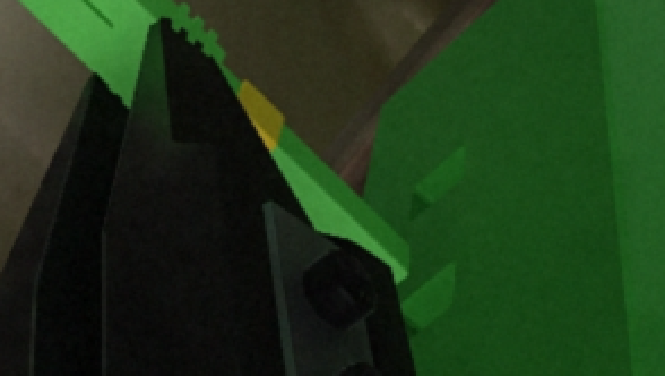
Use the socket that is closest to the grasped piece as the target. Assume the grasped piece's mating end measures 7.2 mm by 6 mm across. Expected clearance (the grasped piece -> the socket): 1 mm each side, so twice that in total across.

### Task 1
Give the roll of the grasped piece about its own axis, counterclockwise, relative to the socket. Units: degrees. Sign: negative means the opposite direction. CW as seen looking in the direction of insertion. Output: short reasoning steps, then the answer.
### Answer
Across its leading end, its midline runs from (361, 301) to (412, 260)
Matched to the socket, that would run from (362, 299) to (411, 262)
So it's rolled about 6° counterclockwise
So: 6
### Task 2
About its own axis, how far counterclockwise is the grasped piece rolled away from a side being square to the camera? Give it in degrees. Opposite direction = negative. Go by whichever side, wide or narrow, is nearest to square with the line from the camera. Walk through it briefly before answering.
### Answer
Across its leading end, its midline runs from (361, 301) to (412, 260)
Square to the camera, that would run from (363, 307) to (410, 255)
So it's rolled about 23° clockwise
So: -23
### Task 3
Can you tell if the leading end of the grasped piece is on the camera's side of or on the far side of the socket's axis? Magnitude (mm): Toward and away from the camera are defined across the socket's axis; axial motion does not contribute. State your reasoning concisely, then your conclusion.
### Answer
Leading end at (386, 281), socket at (423, 306)
Gap along the axis ≈ 3.9 mm
Pushed straight in, it lands at (414, 304)
Its miss has a component of 7.7 px away from the camera
Scale that way ≈ 3.64 px/mm
Offset = 7.7 / 3.64 = 2.1 mm
So: Far side, 2.1 mm
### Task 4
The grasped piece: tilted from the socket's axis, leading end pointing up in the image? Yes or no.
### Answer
No
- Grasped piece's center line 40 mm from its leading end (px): (108, 11)
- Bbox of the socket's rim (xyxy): [388, 258, 456, 356]
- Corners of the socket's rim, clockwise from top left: (396, 307), (456, 258), (452, 305), (388, 356)
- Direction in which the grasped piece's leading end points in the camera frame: [0.71, 0.70, 0.07]
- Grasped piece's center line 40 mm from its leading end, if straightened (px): (93, 28)
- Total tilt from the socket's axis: 3°
